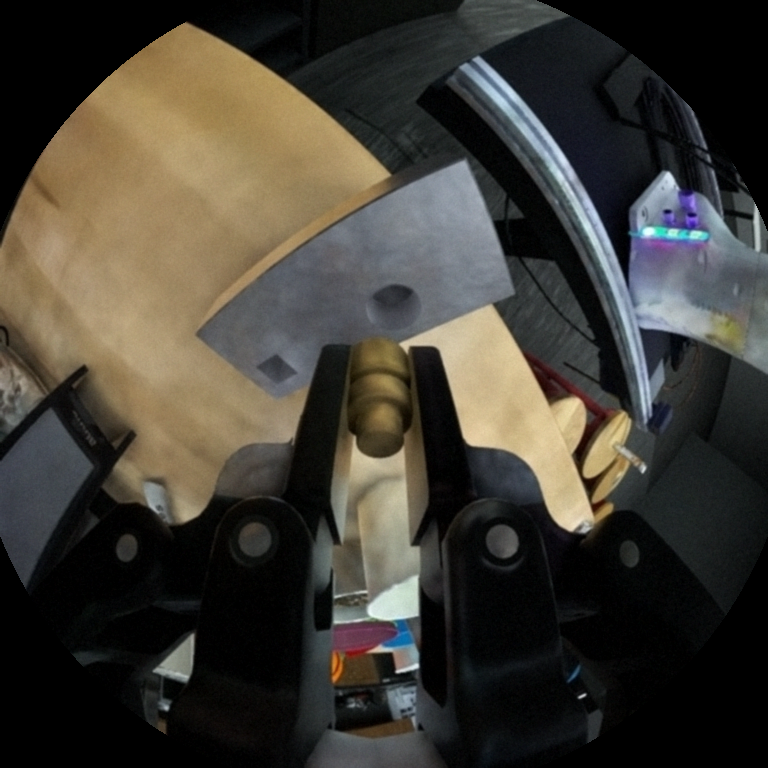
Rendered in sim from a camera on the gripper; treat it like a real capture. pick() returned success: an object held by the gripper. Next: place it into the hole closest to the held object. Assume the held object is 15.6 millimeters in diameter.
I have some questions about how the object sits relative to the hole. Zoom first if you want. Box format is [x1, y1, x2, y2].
[230, 210, 520, 500]
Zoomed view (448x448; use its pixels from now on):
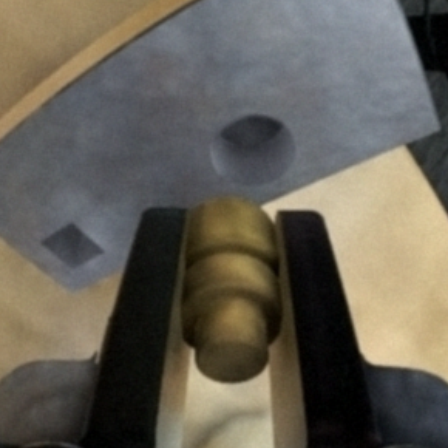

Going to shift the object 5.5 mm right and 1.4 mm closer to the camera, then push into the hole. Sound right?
Not yet. Tilt the object's back end 11° farther from the camera, pivoting on its leading end. Then make that move, and push it straight in.
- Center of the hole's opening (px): (253, 152)
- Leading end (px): (227, 239)
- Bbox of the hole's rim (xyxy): [210, 114, 295, 186]
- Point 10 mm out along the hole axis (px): (257, 185)
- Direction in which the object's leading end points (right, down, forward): [-0.04, -0.62, 0.78]
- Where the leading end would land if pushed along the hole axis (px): (224, 160)
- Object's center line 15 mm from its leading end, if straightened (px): (229, 320)
